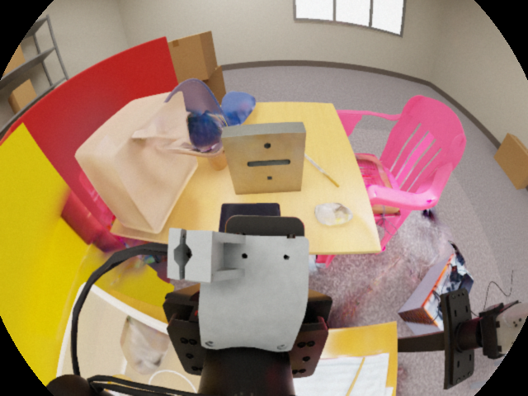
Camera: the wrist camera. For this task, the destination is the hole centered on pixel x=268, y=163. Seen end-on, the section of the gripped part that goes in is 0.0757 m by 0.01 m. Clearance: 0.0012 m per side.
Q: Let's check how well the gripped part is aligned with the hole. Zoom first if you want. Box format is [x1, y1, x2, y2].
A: [200, 120, 340, 260]
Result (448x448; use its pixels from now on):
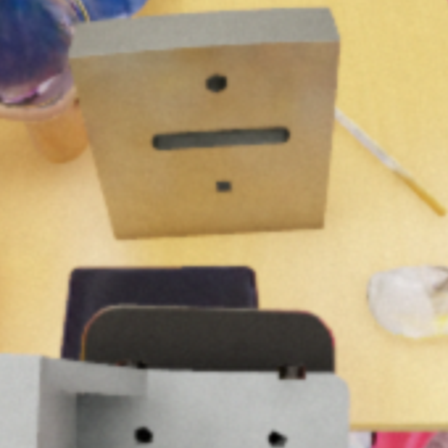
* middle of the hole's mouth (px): [220, 138]
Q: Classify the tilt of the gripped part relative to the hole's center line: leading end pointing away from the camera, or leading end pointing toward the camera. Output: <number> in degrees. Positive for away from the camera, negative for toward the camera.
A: +0.1
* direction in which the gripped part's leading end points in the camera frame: [-0.03, -0.77, 0.63]
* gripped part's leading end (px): [162, 270]
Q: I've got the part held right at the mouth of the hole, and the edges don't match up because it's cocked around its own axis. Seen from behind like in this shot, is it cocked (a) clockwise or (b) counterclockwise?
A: a
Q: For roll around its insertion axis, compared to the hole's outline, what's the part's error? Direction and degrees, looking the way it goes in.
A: Clockwise 5.5°
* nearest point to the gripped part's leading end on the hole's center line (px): [227, 310]
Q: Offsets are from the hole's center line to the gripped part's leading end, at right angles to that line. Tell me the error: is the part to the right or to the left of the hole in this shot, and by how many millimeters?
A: To the left, 27 millimeters
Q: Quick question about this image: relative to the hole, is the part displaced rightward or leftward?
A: It's displaced leftward.
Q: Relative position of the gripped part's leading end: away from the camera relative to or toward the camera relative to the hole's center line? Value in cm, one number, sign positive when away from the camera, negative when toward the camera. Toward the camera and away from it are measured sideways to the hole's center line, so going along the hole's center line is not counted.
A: -2.9
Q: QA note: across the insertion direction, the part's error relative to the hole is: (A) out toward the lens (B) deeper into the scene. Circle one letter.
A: A
